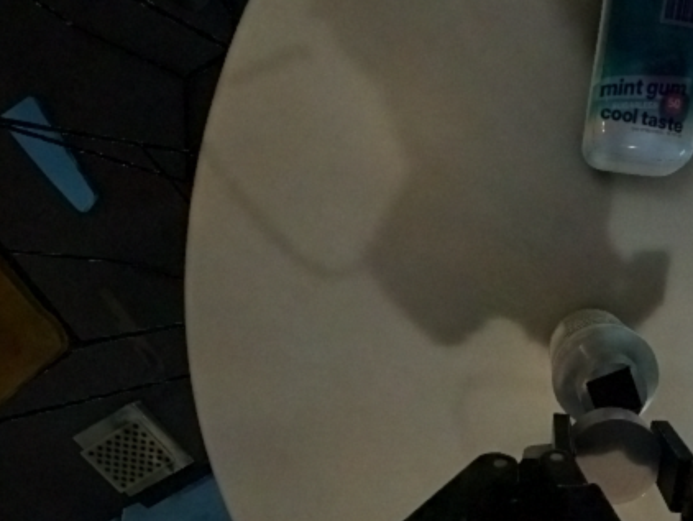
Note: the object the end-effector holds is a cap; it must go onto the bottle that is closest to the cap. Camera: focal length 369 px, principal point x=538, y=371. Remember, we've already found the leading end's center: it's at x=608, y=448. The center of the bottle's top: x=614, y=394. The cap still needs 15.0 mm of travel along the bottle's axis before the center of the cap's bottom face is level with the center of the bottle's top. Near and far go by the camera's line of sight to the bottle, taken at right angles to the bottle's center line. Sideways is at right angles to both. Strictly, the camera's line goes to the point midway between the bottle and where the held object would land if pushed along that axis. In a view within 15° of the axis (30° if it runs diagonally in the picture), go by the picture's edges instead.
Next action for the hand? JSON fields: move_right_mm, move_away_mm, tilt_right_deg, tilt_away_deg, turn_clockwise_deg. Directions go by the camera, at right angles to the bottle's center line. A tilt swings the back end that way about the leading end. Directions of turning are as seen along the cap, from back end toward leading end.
{"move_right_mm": 11.9, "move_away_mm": -16.1, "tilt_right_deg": 0, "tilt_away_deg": 2, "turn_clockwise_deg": 0}
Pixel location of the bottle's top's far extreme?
x=626, y=422
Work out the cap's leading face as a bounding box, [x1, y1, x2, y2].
[564, 407, 653, 487]
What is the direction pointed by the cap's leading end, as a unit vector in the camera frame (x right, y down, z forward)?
[0.02, -0.27, 0.96]
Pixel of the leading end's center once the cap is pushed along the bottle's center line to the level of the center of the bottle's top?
x=603, y=433
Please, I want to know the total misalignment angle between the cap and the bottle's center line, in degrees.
2
